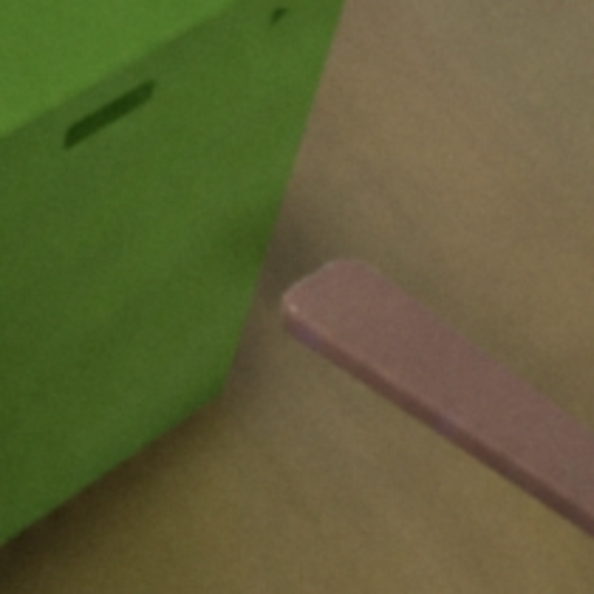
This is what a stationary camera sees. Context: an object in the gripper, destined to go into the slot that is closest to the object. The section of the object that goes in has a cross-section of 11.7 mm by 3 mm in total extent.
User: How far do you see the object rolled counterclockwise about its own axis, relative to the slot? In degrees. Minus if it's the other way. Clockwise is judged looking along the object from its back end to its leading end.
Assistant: -5
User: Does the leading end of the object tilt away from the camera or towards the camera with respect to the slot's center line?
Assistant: Away
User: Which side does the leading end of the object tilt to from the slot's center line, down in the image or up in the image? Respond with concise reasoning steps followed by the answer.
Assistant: Leading end at (307, 283)
30 mm back along its center line: (553, 457)
If it were straight, that would be at (538, 488)
The difference has a component of 33.2 px up in the image
At about 10.95 px/mm, that's 33.2 / 10.95 = 3.0 mm
Its back end leans asin(3.0 / 30) = 6° that way, so its leading end points down in the image
=> Down
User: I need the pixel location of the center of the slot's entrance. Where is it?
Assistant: (109, 113)
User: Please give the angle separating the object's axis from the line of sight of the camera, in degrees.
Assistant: 66°
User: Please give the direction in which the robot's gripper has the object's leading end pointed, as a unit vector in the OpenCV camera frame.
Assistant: [-0.75, -0.53, 0.39]
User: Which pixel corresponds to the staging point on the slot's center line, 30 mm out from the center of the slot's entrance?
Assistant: (322, 302)
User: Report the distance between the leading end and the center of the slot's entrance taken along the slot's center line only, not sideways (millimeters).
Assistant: 28.7 mm
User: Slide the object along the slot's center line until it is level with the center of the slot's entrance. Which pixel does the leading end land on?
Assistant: (101, 101)
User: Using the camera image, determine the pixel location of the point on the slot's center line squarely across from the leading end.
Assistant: (313, 294)
